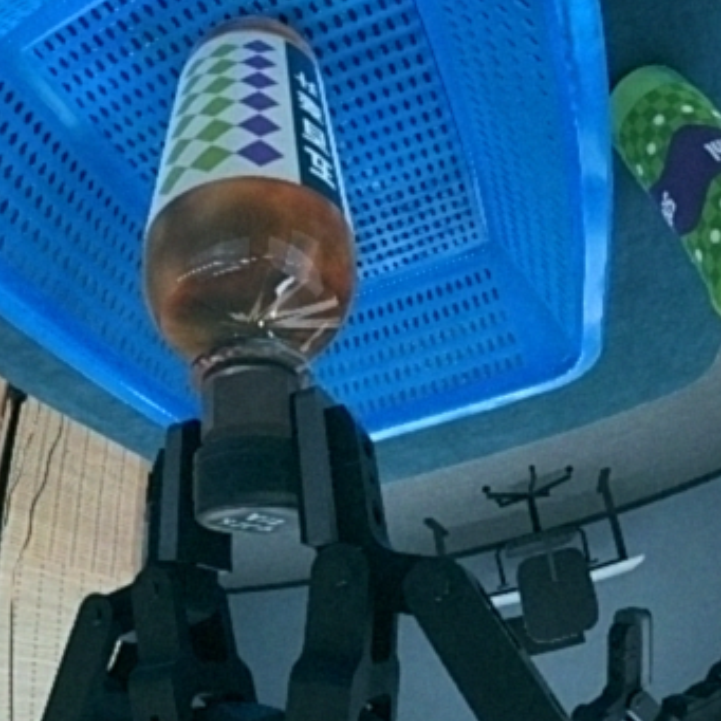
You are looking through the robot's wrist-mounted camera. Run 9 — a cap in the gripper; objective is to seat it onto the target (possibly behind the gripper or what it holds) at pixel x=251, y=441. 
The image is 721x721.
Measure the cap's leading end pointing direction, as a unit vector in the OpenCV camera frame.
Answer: [-0.06, -0.82, 0.57]
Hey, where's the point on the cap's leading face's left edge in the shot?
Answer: (194, 458)
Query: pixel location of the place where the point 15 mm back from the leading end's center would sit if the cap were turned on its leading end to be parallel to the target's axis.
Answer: (256, 516)
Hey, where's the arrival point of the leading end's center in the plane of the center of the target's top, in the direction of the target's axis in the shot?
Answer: (255, 447)
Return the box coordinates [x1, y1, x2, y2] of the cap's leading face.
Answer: [194, 433, 316, 477]
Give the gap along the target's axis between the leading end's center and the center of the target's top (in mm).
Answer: 3 mm
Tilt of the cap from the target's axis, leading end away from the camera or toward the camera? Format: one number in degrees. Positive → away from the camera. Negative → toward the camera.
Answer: -1
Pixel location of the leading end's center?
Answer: (255, 458)
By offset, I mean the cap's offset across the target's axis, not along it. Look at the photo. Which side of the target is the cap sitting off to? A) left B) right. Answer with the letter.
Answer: B
